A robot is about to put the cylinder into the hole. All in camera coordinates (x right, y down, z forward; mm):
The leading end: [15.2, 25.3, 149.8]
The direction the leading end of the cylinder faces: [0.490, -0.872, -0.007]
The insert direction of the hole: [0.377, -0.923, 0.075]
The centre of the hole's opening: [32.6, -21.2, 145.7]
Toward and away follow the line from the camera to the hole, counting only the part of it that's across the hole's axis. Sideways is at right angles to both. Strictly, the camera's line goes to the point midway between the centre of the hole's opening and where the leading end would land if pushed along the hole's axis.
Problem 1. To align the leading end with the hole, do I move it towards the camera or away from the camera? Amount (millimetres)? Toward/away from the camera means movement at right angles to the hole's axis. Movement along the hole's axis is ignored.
Towards, 7.9 mm
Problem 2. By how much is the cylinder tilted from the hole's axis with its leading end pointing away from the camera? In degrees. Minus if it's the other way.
-4
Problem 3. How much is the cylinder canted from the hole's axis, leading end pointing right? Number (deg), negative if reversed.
8
